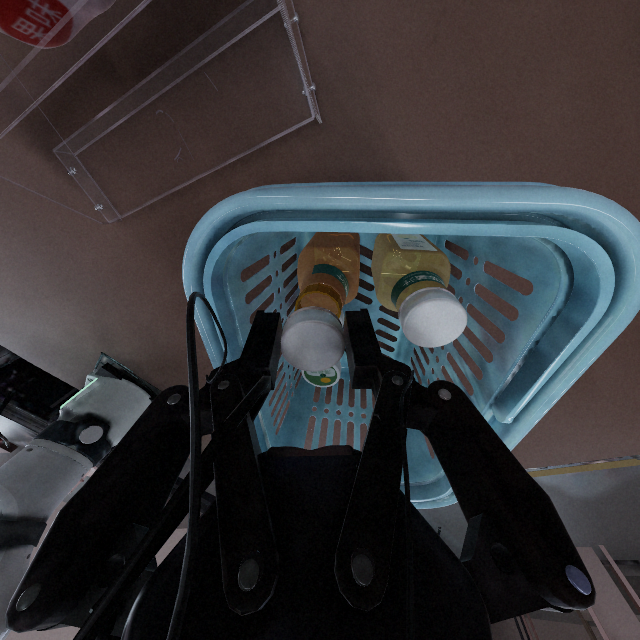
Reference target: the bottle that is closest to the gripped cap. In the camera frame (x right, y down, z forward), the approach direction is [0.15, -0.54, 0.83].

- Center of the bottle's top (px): (317, 312)
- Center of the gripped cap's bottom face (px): (313, 332)
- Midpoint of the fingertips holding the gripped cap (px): (312, 319)
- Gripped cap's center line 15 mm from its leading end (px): (312, 346)
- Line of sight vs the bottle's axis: 32.0°
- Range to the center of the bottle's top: 14.8 cm
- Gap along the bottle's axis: 16 mm
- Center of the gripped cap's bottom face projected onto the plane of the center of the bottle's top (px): (317, 319)
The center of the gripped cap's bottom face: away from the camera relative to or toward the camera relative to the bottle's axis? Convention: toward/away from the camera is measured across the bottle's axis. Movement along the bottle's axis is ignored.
Away
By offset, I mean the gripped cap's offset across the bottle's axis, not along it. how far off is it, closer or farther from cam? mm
farther, 6 mm
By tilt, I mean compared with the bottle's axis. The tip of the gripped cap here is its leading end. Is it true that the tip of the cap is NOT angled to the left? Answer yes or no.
no
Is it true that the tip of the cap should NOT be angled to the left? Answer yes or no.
yes
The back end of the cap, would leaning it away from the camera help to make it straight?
Yes
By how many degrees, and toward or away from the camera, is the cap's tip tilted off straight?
4.1 degrees, away from the camera.
